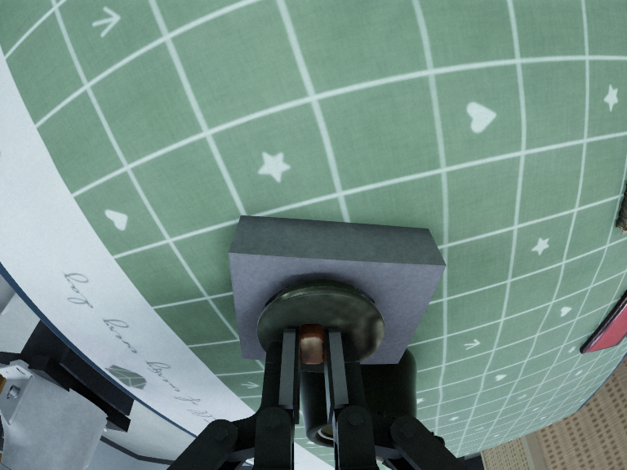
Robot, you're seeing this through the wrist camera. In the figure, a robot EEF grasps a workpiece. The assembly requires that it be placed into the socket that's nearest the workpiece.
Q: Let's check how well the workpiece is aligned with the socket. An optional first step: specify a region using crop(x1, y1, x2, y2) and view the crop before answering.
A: crop(240, 150, 480, 390)
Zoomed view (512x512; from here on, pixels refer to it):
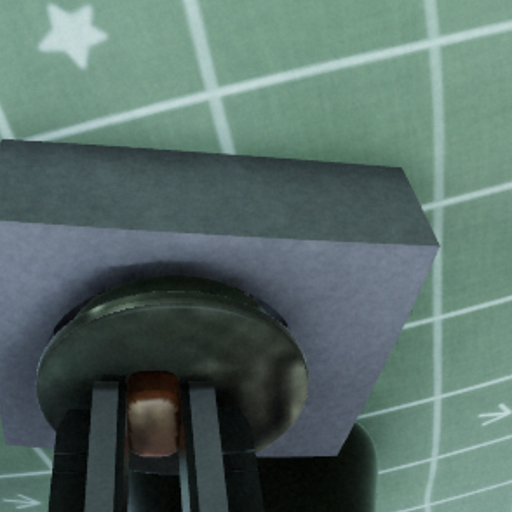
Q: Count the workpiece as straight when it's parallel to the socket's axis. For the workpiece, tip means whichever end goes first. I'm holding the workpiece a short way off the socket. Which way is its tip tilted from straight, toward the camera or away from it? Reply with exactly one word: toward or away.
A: away
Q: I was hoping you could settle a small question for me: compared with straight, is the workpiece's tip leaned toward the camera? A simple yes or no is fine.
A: No
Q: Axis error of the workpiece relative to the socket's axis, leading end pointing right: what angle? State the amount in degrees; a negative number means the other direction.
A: 0
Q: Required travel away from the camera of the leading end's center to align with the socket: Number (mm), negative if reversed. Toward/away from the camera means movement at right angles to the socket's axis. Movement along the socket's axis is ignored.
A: 7.3
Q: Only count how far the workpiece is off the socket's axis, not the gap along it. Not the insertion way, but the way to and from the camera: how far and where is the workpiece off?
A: 7.3 mm too close to the camera
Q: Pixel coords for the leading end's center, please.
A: [171, 354]
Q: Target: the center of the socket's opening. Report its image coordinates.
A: [171, 367]
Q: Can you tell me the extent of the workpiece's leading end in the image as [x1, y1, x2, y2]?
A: [64, 273, 277, 418]
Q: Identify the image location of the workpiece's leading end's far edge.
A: [173, 418]
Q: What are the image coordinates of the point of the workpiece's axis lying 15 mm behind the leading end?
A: [172, 405]
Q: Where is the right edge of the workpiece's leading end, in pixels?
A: [277, 350]
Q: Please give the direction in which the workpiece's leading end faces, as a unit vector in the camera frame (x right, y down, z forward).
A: [0.00, -0.54, 0.84]
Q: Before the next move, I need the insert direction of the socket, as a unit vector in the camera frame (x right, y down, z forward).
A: [0.00, -0.59, 0.81]
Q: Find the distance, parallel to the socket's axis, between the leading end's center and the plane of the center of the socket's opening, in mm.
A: 1.8 mm
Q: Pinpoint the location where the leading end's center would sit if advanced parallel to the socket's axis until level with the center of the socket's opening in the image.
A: [171, 348]
